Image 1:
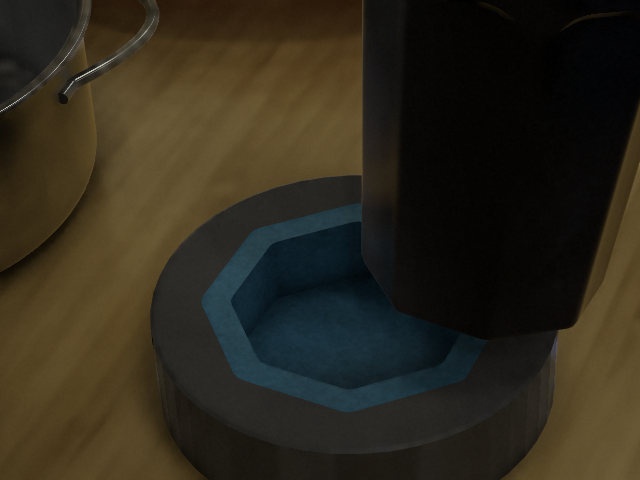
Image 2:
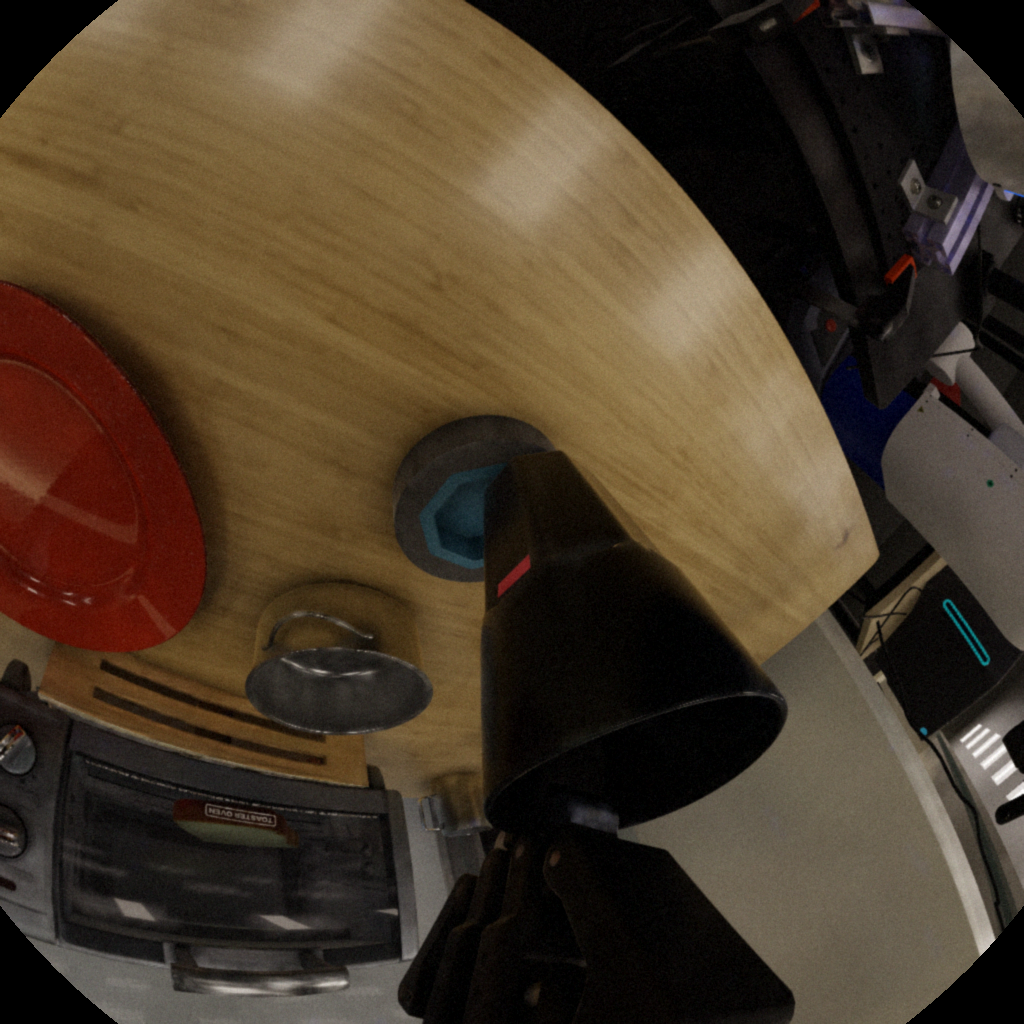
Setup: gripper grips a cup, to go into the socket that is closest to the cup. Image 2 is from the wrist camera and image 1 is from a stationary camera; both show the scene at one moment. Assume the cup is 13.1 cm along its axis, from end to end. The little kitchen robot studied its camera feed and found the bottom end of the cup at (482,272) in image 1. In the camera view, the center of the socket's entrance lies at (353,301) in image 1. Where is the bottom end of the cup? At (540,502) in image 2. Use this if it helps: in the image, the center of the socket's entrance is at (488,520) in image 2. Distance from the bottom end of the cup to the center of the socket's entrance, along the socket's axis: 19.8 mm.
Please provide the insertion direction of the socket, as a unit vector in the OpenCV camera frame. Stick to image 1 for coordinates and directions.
[0.04, 0.76, 0.65]
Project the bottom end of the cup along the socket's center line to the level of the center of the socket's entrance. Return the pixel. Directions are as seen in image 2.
(528,476)
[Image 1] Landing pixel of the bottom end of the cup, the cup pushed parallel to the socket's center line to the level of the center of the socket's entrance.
(480,337)
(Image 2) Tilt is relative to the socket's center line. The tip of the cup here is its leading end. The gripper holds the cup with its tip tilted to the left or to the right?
The tip is tilted to the right.
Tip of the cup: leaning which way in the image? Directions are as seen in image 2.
Right
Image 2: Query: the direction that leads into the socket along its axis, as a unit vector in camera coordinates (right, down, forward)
[-0.25, -0.64, 0.73]
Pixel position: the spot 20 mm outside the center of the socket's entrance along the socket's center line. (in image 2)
(497,548)
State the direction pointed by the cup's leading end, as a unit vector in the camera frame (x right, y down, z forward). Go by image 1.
[-0.08, 0.84, 0.54]
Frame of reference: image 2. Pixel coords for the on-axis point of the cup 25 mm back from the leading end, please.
(553,534)
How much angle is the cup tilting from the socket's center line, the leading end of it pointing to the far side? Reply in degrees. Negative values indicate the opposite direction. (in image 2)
10
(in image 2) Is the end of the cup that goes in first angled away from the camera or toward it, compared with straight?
away
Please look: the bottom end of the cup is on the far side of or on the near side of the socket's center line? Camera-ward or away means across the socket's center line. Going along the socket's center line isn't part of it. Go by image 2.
Near side
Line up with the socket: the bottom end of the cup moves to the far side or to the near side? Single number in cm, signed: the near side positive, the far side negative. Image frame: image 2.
-1.74
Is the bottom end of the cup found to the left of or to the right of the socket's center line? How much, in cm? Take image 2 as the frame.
2.62 cm right
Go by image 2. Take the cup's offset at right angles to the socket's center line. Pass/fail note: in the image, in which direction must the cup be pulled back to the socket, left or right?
Left
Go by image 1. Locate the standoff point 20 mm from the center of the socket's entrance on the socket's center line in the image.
(351,236)
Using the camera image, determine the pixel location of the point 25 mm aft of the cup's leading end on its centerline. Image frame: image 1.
(497,175)
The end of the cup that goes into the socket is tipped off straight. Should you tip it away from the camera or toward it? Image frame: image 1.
away
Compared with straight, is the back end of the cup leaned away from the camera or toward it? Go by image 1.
Away from the camera
